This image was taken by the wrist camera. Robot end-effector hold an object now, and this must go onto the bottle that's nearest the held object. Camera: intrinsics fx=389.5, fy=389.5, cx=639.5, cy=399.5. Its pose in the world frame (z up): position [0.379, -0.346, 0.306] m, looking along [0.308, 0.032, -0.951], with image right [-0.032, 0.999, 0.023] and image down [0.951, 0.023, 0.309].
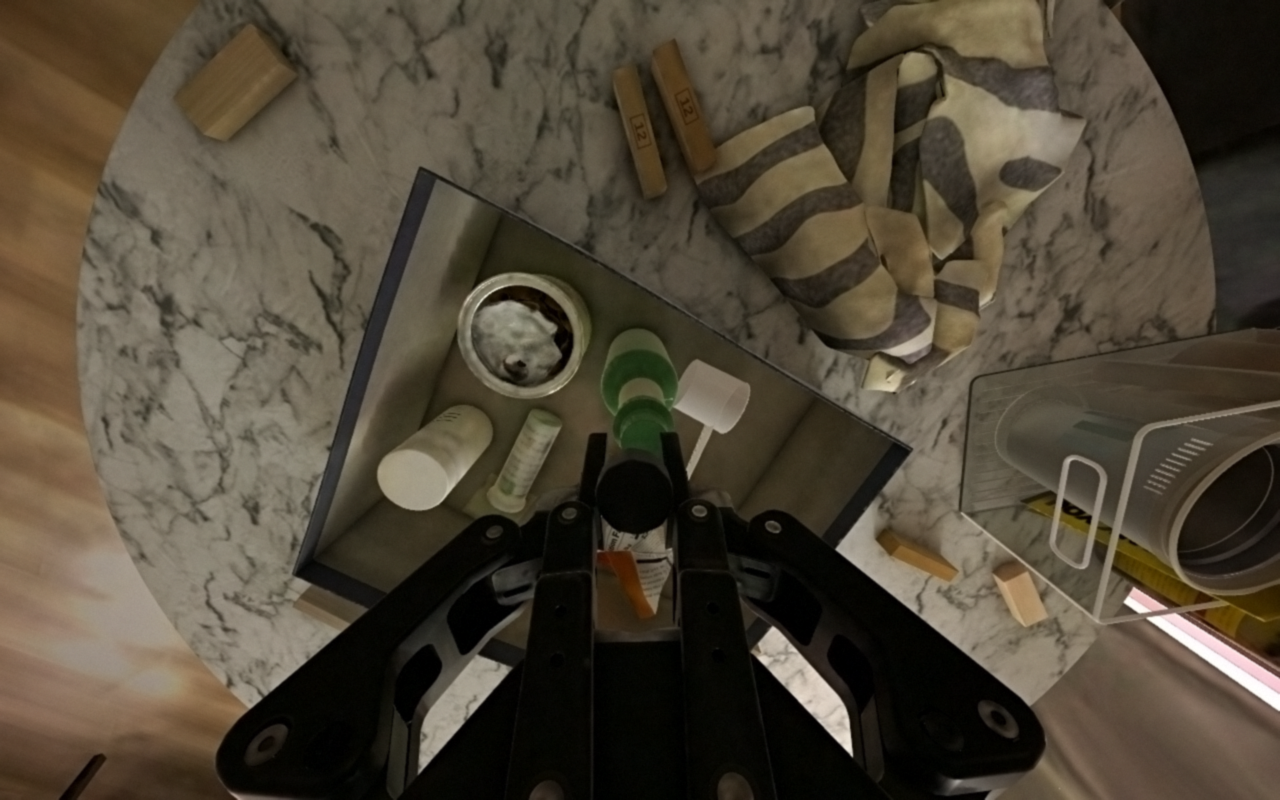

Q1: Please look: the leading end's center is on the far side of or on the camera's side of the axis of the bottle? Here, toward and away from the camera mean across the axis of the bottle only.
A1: camera's side
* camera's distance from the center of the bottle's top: 16.2 cm

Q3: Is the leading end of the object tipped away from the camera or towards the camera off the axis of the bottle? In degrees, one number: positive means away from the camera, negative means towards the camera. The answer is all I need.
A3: 10

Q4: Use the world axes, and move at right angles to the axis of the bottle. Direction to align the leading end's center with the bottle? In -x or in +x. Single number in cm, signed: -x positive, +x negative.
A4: -0.3
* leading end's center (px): (634, 481)
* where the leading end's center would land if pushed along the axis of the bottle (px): (633, 435)

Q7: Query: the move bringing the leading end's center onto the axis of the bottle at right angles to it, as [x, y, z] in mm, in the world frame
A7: [3.0, 4.8, 0.0]

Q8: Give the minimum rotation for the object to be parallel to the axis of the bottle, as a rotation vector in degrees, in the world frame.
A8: [-1, 10, 0]
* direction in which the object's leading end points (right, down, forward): [-0.01, -0.13, 0.99]
